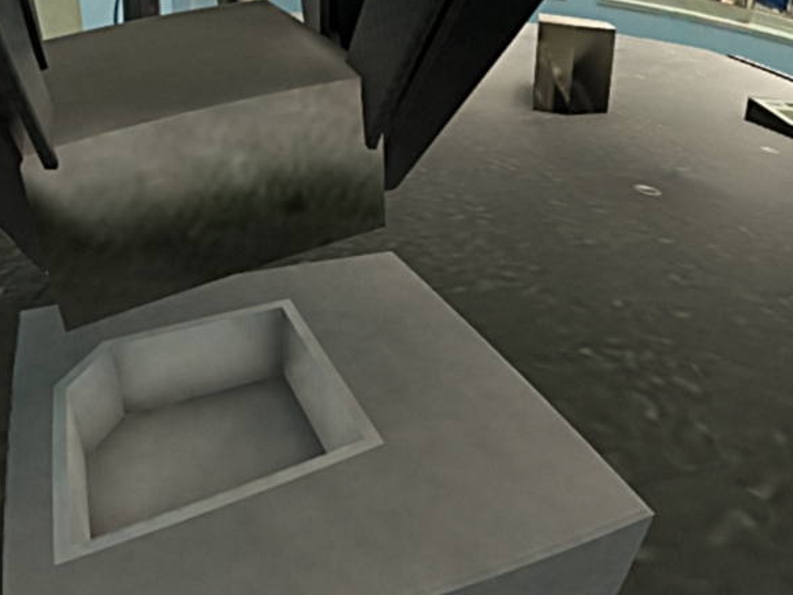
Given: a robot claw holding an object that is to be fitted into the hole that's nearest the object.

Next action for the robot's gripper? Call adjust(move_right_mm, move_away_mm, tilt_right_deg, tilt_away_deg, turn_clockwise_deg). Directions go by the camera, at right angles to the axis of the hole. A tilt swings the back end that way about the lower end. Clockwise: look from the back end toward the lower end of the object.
adjust(-3.3, -0.4, 4, 2, 0)
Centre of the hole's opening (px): (197,401)
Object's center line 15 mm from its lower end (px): (186,84)
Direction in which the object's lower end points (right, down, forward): [0.08, 0.82, 0.57]
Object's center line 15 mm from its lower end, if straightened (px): (195,82)
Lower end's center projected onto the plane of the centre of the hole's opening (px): (222,397)
